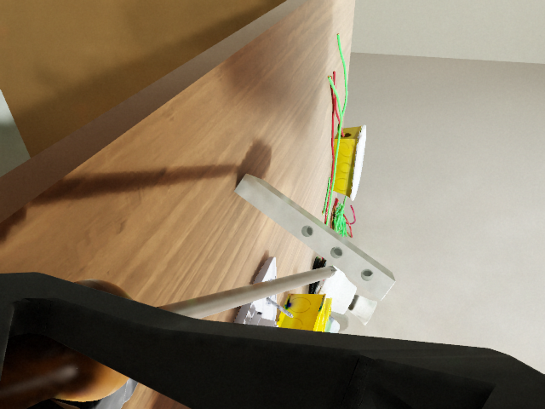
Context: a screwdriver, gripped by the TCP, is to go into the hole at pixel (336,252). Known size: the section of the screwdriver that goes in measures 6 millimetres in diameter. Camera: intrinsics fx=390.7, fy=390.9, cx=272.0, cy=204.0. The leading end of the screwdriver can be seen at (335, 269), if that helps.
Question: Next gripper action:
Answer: Tilt the screwdriver's back end 13° right, pivoting on its leading end. Shift the screwdriver 0.88 cm up in the image. Then guide it straight in.
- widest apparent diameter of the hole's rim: 12 px
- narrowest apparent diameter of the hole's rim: 12 px
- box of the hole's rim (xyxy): [330, 246, 342, 258]
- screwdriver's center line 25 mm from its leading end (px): (319, 274)
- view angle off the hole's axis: 7°
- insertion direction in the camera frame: [0.25, 0.04, 0.97]
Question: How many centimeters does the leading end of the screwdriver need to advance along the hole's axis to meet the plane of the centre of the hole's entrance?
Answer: Unclear when looking along the axis: probably 0.00 to 1.50 cm. A look from the side would help.
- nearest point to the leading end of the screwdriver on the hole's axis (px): (334, 254)
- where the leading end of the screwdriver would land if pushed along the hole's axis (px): (337, 267)
